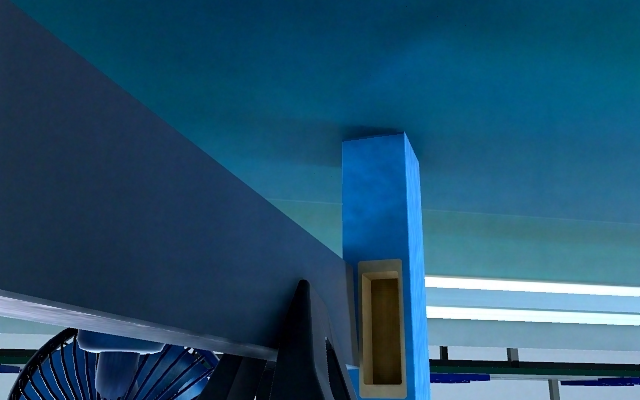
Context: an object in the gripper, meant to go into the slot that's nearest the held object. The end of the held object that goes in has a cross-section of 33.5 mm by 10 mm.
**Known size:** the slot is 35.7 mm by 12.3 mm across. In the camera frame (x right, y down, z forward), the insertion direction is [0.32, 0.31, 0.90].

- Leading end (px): [342, 317]
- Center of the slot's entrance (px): [381, 326]
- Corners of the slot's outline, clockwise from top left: [361, 272], [397, 270], [402, 384], [363, 384]
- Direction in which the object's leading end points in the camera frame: [0.33, 0.32, 0.89]
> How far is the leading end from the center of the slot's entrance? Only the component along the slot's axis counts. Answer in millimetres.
Hard to tell from nearly end-on: probably 0 to 11 mm. A look from the side would settle it.
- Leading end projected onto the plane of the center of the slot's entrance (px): [343, 317]
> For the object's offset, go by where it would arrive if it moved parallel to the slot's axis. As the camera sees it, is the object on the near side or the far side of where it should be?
the far side
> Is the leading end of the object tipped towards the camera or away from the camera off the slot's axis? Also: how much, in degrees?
Towards, 1°
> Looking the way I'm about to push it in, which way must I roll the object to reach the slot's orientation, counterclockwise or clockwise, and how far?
Clockwise, 4°.
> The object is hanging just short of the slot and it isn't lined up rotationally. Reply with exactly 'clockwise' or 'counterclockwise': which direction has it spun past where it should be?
counterclockwise
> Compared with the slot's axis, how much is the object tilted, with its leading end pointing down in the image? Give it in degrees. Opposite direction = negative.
+1
